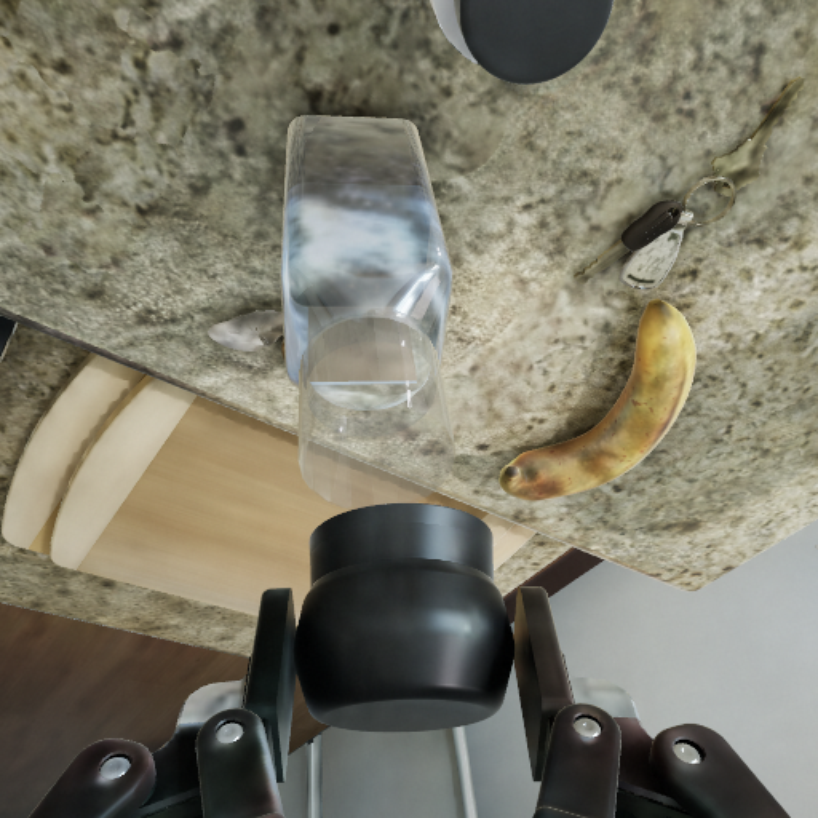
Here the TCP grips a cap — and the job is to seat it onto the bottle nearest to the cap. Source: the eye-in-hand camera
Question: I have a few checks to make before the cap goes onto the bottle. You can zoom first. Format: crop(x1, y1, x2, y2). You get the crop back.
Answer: crop(120, 318, 620, 818)
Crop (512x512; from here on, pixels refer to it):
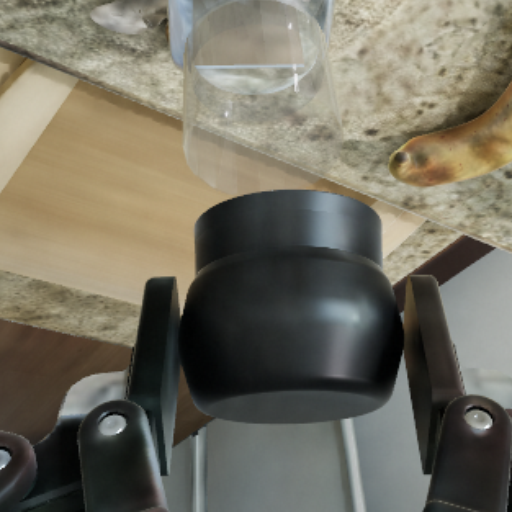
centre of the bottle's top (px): (264, 150)
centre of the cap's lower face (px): (288, 230)
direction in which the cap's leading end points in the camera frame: [-0.03, -0.83, 0.55]
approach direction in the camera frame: [-0.10, -0.70, 0.71]
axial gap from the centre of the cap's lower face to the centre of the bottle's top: 23 mm
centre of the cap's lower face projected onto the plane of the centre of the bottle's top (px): (280, 159)
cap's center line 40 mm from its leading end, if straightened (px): (304, 384)
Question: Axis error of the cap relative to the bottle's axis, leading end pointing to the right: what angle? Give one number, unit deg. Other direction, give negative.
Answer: 4.2
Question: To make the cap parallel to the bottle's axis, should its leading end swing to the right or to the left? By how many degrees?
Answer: left, 4.2 degrees
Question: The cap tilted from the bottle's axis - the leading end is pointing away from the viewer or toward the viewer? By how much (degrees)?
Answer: toward, 11.7 degrees
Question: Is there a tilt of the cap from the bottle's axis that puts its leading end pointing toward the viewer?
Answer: yes
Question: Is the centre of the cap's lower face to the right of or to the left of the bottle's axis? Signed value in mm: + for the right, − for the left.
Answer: 4
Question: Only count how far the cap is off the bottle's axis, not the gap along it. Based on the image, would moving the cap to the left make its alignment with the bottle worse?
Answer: No
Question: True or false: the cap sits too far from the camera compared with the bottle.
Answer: True
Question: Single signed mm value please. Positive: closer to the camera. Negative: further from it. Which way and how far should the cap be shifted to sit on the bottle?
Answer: 4
